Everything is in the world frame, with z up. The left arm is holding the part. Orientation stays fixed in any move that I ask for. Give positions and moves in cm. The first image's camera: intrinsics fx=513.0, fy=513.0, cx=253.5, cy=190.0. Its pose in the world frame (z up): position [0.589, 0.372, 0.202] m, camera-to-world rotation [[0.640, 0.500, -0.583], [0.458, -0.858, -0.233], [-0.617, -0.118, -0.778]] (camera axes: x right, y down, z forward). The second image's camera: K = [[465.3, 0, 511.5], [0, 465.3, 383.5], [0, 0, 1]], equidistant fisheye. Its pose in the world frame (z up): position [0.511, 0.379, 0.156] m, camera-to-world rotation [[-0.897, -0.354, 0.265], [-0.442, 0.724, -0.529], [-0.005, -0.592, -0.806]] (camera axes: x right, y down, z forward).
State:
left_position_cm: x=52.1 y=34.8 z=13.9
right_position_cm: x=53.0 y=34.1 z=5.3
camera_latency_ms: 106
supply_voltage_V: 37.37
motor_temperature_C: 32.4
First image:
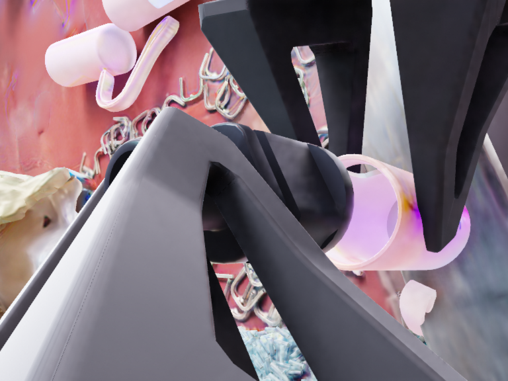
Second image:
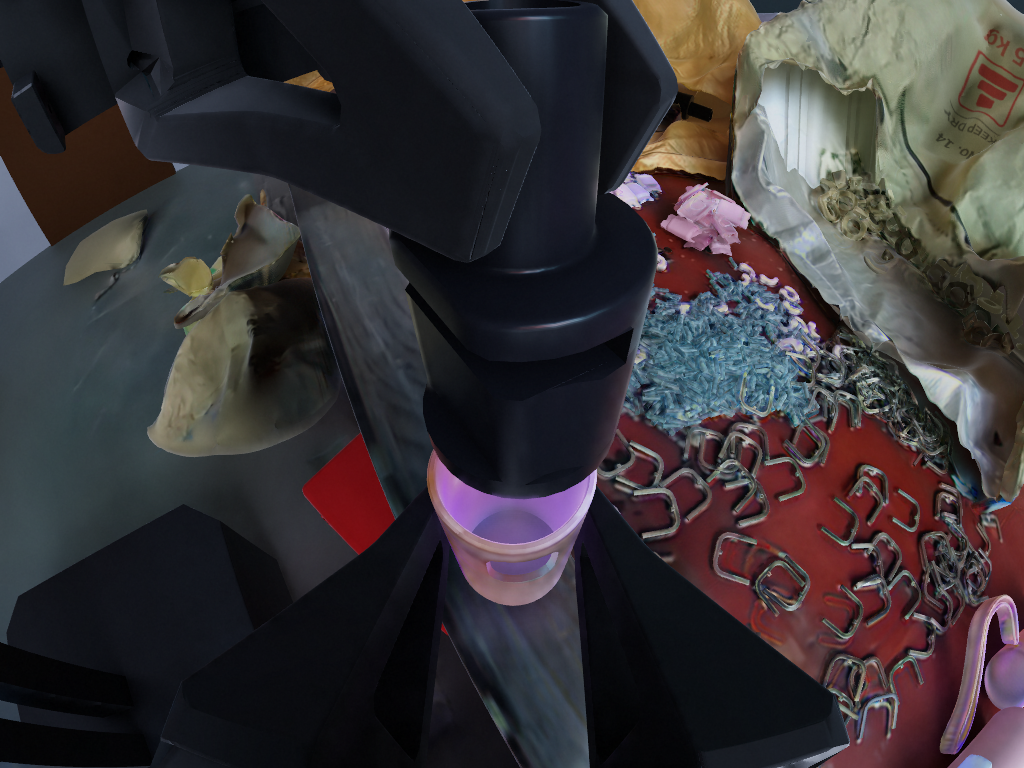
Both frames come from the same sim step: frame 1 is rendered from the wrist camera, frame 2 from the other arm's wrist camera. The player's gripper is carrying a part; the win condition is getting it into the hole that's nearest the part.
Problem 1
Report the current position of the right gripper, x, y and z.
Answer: x=53.0 y=34.1 z=5.3
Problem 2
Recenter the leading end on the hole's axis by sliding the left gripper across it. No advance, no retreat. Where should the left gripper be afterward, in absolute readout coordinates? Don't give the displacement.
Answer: x=52.3 y=34.8 z=13.9
